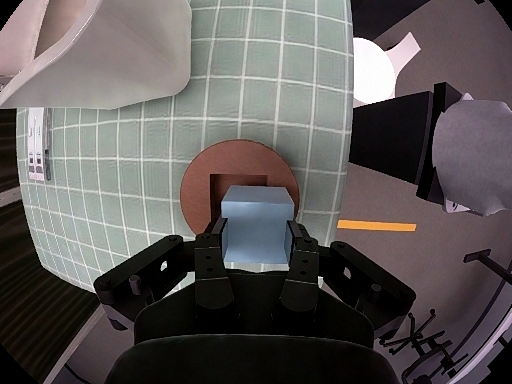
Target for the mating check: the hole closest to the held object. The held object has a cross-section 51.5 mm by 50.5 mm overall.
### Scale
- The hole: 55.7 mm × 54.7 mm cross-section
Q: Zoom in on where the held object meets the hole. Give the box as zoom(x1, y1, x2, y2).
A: zoom(170, 90, 360, 280)
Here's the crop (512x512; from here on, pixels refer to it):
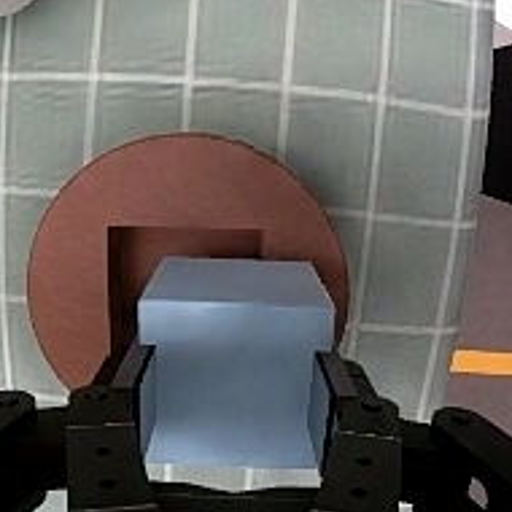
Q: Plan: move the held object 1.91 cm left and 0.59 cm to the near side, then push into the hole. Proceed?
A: Yes. It's already straight, so go ahead.
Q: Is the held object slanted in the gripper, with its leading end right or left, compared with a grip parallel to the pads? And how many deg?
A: 0°
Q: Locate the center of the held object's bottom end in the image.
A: [234, 327]
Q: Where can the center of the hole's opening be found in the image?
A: [184, 302]
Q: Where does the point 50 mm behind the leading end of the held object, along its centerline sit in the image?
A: [233, 389]
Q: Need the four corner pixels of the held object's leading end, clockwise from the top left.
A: [163, 255], [311, 261], [300, 393], [162, 387]
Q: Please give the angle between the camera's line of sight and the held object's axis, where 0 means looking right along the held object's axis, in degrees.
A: 20°
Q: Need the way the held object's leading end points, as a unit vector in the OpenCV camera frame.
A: [0.01, -0.25, 0.97]
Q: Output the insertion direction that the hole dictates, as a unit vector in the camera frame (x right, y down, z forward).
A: [0.00, -0.26, 0.97]
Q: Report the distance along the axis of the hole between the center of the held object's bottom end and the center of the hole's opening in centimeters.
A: Hard to tell from this far: roughly 0.00 to 1.80 cm. A closer look would help.
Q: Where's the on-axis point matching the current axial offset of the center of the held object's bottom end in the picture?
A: [183, 305]
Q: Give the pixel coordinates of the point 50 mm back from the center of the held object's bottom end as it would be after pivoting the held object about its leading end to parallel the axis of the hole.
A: [234, 390]
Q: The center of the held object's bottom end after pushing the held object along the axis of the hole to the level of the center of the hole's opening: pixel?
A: [234, 324]
